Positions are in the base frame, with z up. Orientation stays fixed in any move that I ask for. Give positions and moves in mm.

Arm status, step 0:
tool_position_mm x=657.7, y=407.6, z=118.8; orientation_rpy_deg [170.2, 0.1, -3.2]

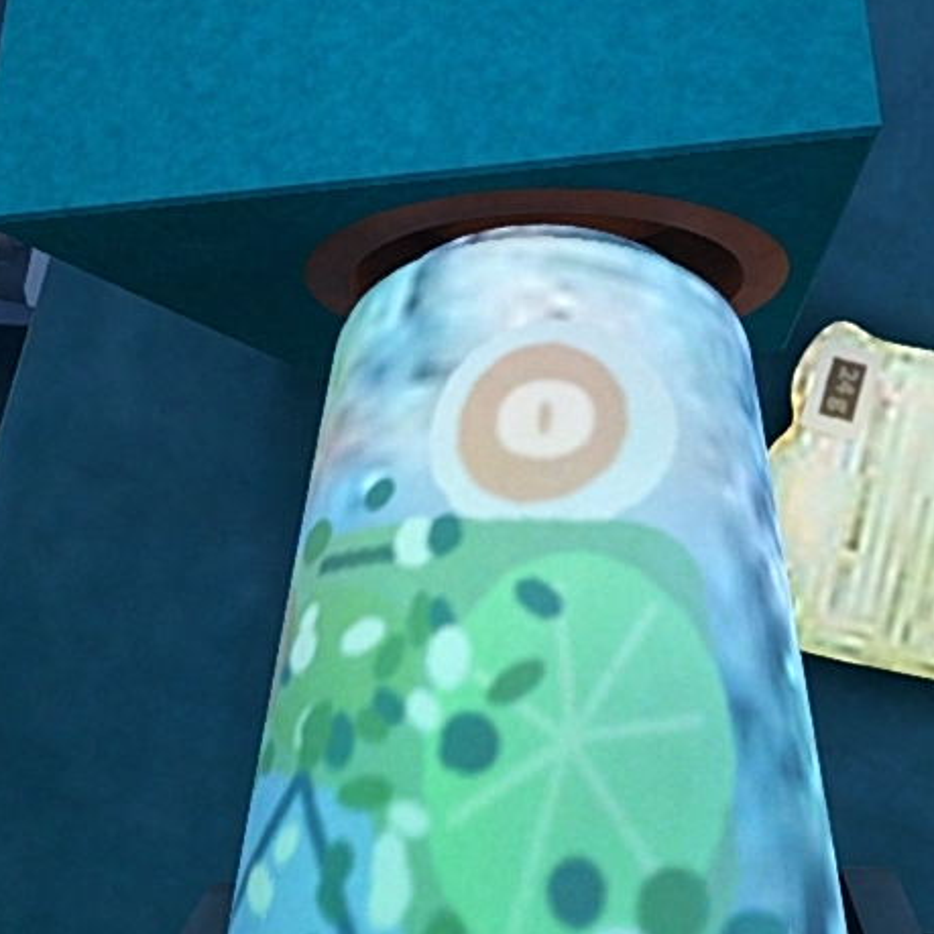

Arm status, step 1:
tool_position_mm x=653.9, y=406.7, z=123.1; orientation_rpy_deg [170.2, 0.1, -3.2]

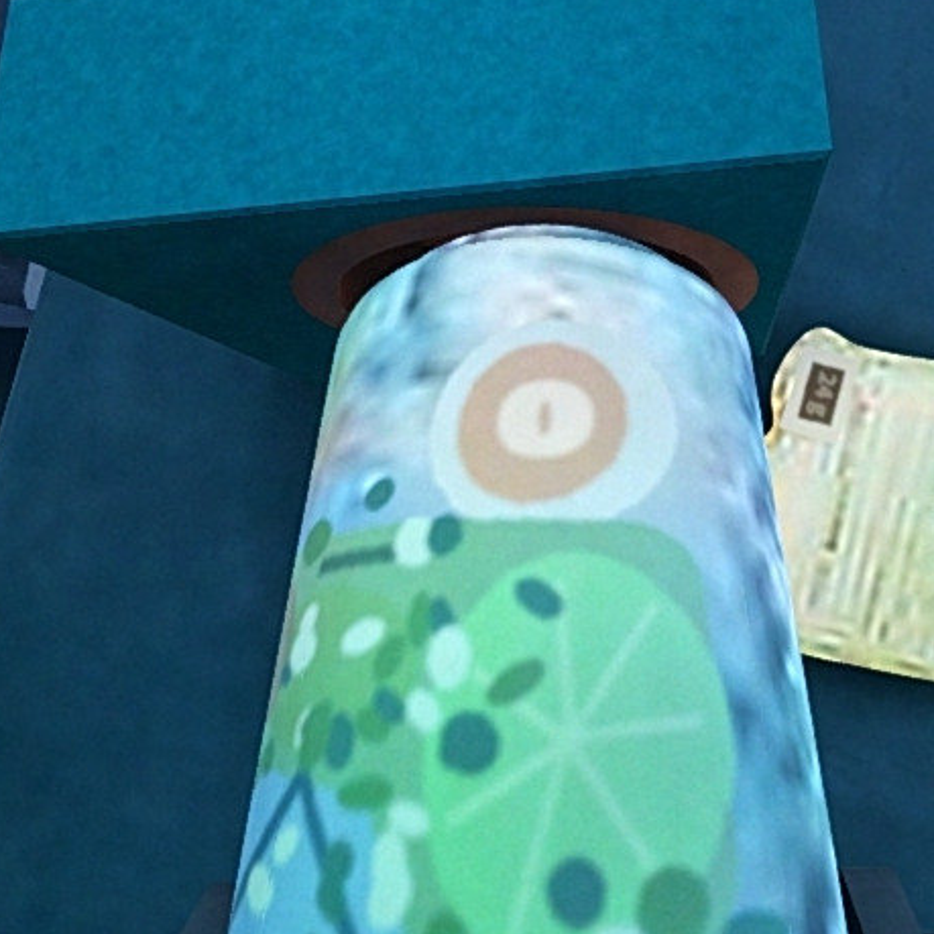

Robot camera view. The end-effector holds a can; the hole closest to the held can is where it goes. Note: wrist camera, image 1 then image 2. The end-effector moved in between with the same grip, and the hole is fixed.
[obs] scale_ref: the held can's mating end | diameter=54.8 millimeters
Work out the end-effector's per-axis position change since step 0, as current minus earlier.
x=-3.8, y=-0.9, z=4.3
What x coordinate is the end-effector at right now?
653.9
